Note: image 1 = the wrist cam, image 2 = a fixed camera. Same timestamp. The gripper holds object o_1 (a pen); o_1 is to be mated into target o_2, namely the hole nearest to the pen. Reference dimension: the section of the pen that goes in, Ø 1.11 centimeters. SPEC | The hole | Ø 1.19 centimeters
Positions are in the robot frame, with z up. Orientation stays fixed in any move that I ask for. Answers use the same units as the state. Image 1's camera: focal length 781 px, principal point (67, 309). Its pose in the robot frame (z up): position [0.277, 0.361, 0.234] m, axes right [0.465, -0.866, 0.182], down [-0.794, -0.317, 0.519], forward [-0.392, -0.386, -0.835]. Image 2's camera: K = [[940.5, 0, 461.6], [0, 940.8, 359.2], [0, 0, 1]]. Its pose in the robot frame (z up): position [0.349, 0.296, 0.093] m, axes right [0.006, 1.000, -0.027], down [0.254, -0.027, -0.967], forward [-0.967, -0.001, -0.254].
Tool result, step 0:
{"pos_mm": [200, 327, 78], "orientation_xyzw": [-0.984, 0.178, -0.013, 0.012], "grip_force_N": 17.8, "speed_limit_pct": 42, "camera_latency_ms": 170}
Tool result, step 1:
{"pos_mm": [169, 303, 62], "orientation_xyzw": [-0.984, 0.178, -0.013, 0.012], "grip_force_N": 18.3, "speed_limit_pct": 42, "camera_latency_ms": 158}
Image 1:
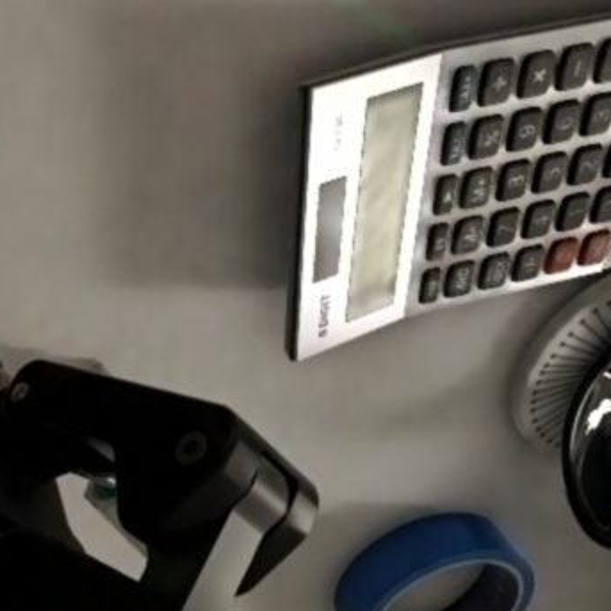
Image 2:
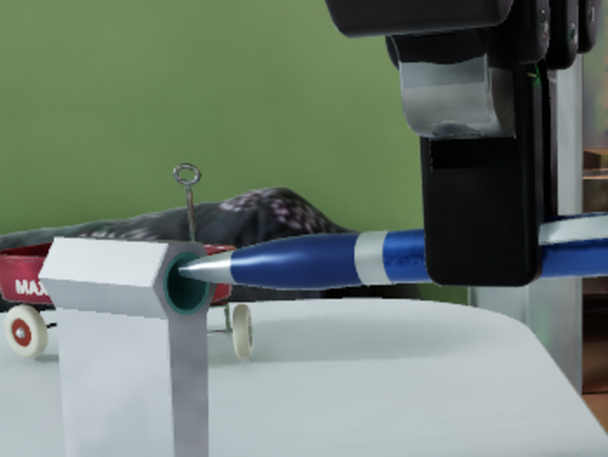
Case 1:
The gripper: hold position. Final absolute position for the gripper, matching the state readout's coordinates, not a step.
[169, 303, 62]
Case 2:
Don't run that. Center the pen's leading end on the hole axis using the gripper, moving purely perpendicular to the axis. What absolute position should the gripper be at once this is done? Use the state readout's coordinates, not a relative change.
[168, 304, 59]
